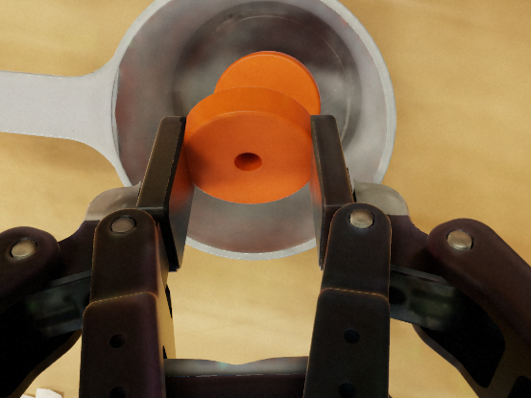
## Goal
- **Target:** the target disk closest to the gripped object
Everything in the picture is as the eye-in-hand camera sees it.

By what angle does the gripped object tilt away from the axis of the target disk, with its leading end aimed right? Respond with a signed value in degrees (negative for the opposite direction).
-5
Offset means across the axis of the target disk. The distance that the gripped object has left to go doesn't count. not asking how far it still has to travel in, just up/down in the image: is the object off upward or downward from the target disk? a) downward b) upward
a
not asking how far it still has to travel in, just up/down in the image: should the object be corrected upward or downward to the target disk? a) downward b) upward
b
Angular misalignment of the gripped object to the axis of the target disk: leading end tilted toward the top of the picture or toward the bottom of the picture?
Up
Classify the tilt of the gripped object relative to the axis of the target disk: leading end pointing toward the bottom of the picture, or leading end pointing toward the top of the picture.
Up
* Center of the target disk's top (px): [265, 108]
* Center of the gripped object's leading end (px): [250, 136]
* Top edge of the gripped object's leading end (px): [248, 84]
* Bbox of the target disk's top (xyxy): [211, 52, 320, 160]
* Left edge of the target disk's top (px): [211, 107]
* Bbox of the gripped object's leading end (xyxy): [182, 85, 316, 178]
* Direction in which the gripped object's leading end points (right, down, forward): [-0.02, -0.75, 0.66]
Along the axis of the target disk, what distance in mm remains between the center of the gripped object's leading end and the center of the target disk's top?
Can't tell exactly from nearly end-on: probably 26 to 46 mm. A look from the side would help.
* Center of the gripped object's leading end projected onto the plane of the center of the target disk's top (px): [264, 115]
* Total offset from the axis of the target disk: 2.5 mm
